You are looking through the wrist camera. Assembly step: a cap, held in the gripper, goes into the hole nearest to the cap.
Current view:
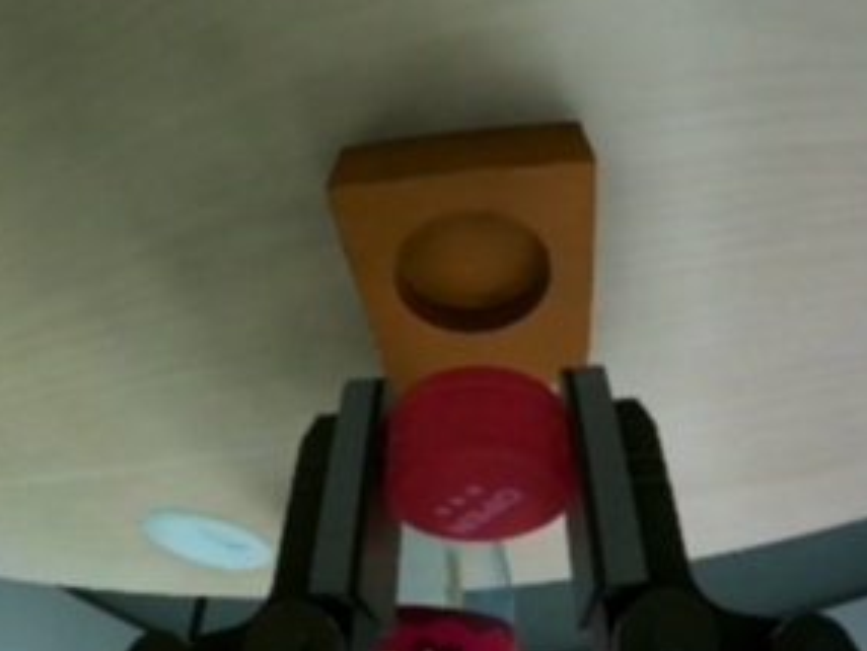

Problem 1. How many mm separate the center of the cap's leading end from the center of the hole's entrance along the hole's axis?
42 mm
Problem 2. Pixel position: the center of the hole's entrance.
(472, 276)
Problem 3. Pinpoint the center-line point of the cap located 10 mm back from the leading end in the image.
(478, 477)
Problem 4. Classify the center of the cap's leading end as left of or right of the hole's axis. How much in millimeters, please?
0 mm
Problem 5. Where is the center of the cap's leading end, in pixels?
(477, 425)
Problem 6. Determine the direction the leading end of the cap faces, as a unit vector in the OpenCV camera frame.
[0.00, -0.74, 0.67]
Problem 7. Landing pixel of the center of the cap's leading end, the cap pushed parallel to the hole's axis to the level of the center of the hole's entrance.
(473, 267)
